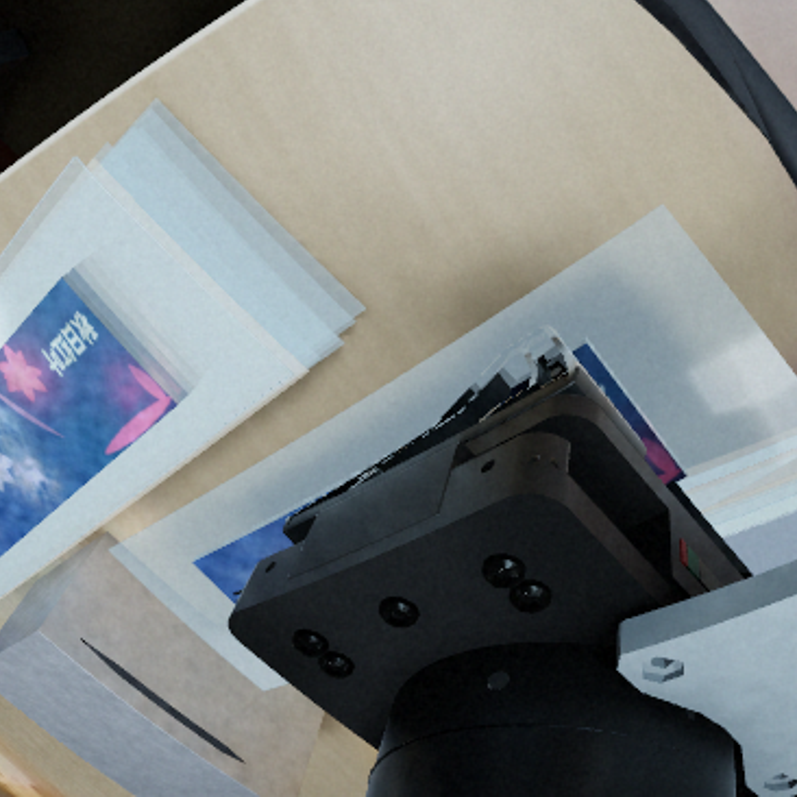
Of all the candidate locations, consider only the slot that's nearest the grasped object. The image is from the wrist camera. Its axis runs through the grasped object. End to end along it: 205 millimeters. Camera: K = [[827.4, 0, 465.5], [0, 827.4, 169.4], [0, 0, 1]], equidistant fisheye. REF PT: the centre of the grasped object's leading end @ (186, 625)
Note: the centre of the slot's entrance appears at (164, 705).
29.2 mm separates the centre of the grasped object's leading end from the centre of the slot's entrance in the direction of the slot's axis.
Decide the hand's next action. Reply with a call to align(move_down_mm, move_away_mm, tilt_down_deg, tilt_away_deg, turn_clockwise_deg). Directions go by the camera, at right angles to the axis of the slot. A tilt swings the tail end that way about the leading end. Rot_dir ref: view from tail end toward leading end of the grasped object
align(22.2, -3.3, -3, -2, 0)
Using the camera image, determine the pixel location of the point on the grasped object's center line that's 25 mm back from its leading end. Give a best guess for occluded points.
(234, 605)
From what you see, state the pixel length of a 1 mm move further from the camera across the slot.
2.2
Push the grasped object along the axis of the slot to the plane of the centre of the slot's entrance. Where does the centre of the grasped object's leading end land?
(141, 648)
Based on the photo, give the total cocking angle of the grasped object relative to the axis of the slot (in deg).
4 deg
